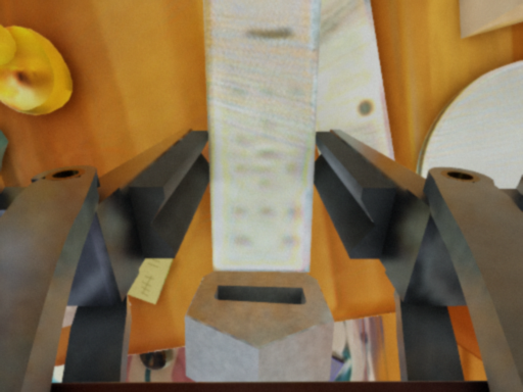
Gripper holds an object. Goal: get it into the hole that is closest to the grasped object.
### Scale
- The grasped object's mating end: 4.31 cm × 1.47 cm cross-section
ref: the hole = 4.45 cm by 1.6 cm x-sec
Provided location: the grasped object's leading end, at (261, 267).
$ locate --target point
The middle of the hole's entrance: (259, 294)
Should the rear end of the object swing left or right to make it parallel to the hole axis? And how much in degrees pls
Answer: right, 1°
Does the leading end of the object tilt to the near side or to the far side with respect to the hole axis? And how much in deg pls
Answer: 0°
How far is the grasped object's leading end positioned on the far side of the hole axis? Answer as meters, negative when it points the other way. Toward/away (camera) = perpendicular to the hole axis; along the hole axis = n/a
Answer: -0.0080
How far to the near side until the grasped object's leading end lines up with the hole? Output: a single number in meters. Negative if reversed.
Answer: -0.0080
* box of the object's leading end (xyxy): [213, 260, 309, 274]
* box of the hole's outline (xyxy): [214, 285, 305, 304]
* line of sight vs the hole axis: 61°
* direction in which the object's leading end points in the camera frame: [-0.01, 0.99, 0.16]
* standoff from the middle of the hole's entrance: 0.0178 m
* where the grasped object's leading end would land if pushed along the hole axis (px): (259, 303)
